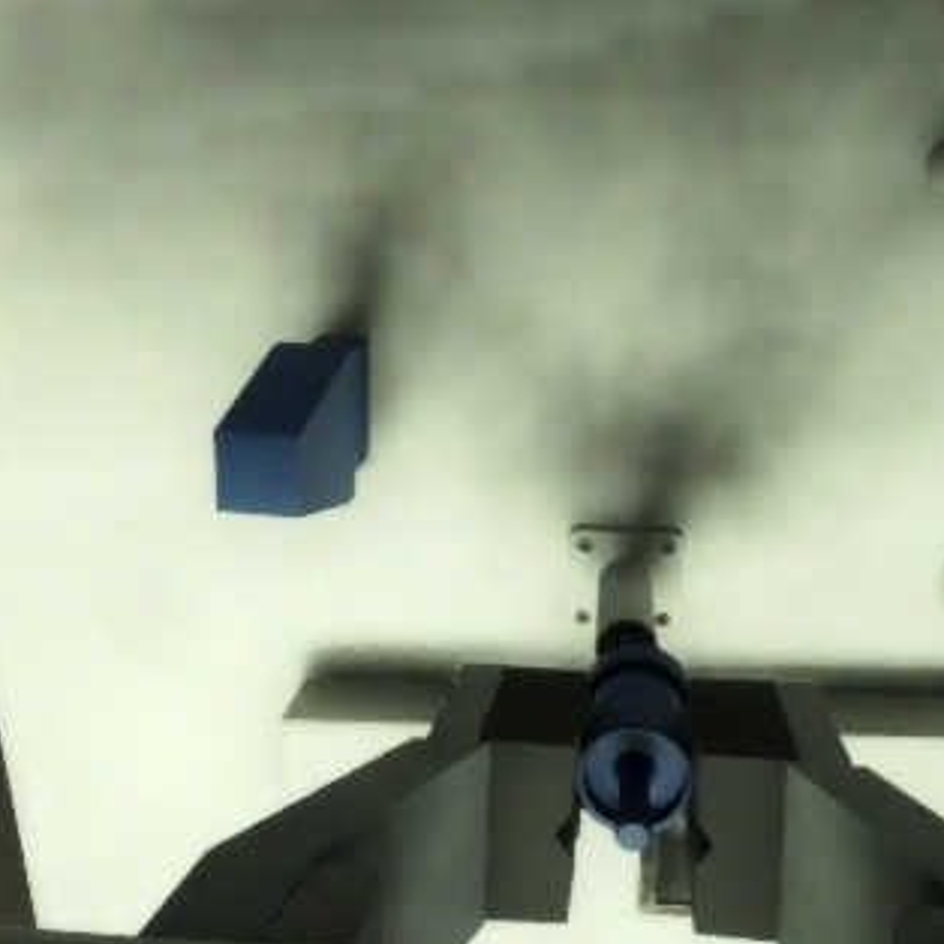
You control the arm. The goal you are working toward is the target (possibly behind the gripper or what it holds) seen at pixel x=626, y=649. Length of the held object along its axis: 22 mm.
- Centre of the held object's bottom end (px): (637, 694)
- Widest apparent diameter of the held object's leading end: 113 px
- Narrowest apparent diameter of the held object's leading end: 103 px
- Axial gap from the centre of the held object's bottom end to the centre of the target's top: 2.1 mm
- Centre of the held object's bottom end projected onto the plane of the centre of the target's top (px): (636, 682)
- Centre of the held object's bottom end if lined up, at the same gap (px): (626, 661)
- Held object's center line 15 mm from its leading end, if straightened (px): (641, 795)

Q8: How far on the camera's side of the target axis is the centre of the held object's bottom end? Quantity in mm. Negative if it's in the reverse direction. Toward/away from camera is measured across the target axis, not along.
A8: -5.1

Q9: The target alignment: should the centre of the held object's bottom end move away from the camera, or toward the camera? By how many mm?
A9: 5.1 mm toward

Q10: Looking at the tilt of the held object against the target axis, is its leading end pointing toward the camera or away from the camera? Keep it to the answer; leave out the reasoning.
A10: Away

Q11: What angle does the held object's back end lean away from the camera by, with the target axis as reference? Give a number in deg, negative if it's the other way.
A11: -7

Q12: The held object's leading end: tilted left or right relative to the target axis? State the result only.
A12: Right

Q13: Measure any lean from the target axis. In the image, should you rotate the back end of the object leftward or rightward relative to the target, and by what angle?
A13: Rightward, 3°
